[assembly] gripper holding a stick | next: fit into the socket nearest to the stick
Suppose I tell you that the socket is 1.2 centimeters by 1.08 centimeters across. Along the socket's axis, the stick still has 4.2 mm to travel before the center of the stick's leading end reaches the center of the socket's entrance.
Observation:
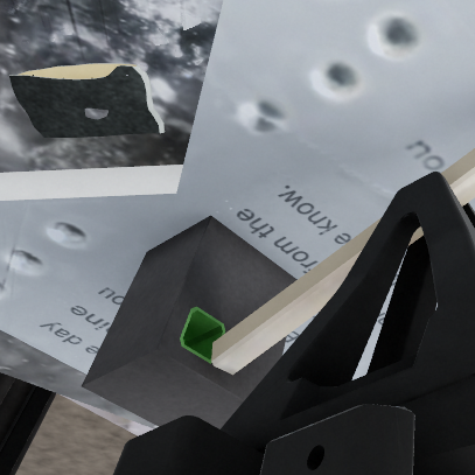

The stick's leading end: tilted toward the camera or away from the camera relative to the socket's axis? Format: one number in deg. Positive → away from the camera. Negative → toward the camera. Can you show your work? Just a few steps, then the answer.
If it were straight, the stick would be seen about 43° from end-on
It's seen about 54° from end-on
Its back end leans 54 - 43 = 11° away from the camera, so its leading end points toward the camera
Answer: -11

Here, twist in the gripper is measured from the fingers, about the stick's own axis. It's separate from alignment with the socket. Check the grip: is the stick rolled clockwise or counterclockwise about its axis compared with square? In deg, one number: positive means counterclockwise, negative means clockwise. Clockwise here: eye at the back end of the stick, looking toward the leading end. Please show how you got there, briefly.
Across its leading end, its midline runs from (212, 352) to (235, 363)
Square in the fingers, that would run from (212, 350) to (235, 365)
So it's rolled about 6° counterclockwise
Answer: 6

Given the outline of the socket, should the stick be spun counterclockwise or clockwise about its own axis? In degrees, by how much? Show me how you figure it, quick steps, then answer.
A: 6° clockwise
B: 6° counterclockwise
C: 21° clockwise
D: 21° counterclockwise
Across its leading end, its midline runs from (212, 352) to (235, 363)
Matched to the socket, that would run from (212, 350) to (235, 365)
So it's rolled about 6° counterclockwise
Answer: A
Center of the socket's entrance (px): (203, 334)
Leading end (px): (224, 357)
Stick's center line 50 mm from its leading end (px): (357, 259)
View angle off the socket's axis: 42°
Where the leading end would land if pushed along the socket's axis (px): (213, 362)
